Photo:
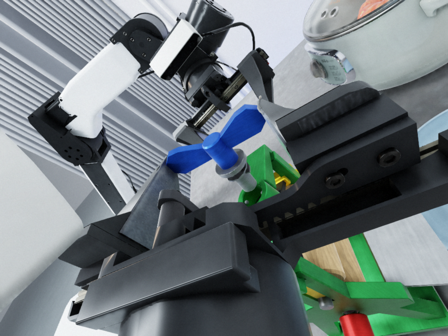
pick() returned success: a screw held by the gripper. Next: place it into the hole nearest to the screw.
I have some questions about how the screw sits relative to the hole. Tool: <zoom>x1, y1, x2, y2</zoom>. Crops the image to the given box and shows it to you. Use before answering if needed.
<zoom>200, 130, 300, 230</zoom>
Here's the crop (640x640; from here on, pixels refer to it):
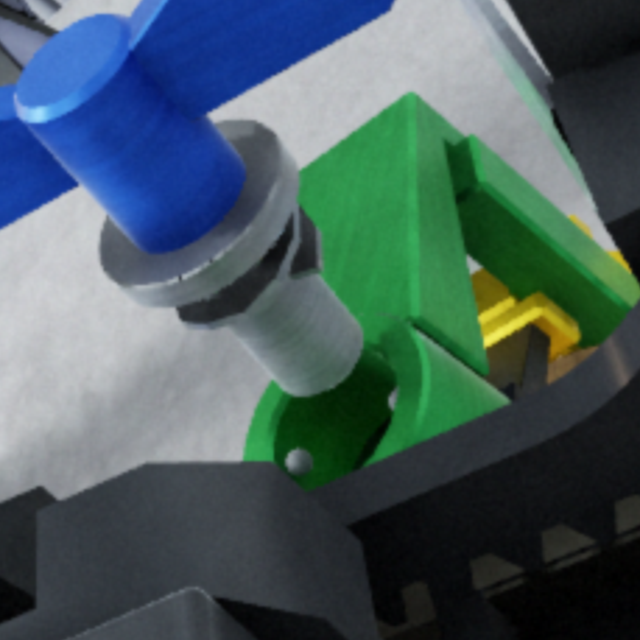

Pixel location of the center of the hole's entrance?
(328, 417)

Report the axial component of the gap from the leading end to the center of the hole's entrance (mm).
5.5 mm

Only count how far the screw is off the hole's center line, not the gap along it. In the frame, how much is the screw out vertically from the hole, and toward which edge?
5.3 mm, toward the top edge

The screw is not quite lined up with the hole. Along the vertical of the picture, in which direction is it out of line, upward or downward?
Upward

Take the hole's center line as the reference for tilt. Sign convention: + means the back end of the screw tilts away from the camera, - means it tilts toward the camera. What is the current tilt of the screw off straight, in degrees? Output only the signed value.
-5

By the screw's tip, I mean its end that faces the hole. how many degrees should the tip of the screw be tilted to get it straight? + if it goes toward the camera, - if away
+5°

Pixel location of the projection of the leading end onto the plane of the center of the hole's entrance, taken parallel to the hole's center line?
(355, 383)

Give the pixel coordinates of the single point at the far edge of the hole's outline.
(288, 388)

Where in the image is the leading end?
(325, 361)

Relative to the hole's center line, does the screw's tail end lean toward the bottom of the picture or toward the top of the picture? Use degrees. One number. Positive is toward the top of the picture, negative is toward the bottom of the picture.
11

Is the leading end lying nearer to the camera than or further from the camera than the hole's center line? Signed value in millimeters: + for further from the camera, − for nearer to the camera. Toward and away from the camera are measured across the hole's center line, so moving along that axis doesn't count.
-0.3

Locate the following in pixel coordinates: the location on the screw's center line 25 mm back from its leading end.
(213, 230)
